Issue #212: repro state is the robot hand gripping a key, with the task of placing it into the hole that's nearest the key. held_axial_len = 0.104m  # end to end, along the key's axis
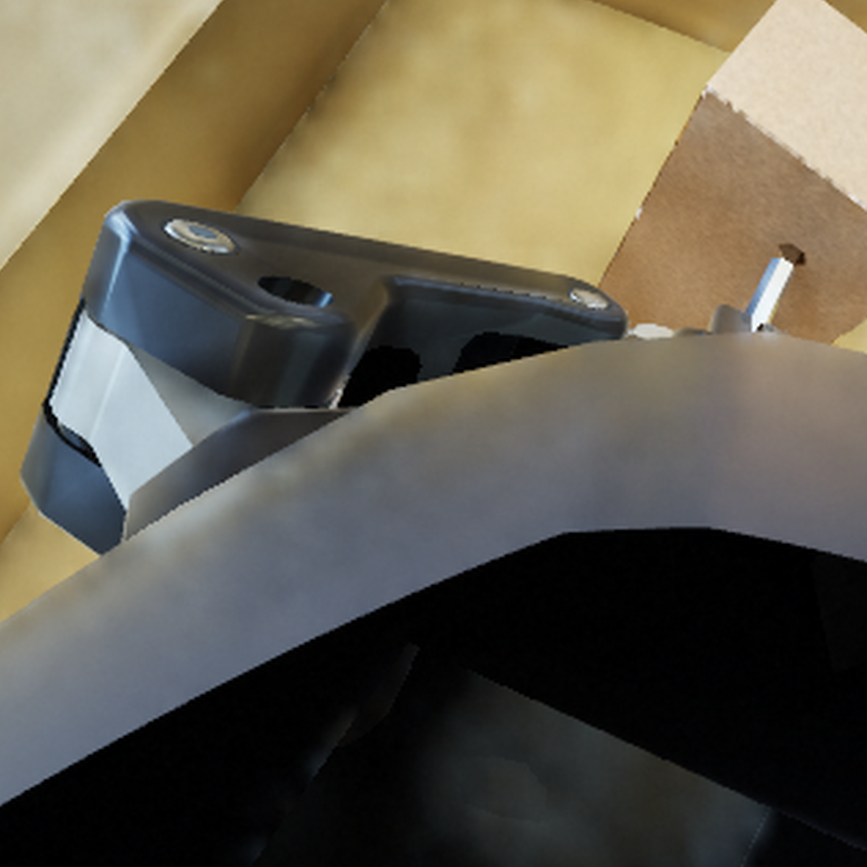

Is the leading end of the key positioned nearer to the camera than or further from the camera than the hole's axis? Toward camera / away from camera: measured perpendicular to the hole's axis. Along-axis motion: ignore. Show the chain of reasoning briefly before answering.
Leading end at (783, 263), hole at (791, 254)
Gap along the axis ≈ 3.9 mm
Pushed straight in, it lands at (793, 249)
Its miss has a component of 4.2 px nearer to the camera
Scale that way ≈ 2.59 px/mm
Offset = 4.2 / 2.59 = 1.6 mm
So: nearer

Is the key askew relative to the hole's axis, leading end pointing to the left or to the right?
left

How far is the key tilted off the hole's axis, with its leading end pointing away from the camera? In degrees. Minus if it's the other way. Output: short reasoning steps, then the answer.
Leading end at (783, 263)
10 mm back along its center line: (763, 306)
If it were straight, that would be at (759, 300)
The difference has a component of 3.4 px further from the camera
At about 2.39 px/mm, that's 3.4 / 2.39 = 1.4 mm
Its tail end leans asin(1.4 / 10) = 8° that way, so its leading end points nearer to the camera
So: -8

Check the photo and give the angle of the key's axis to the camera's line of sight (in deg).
68°
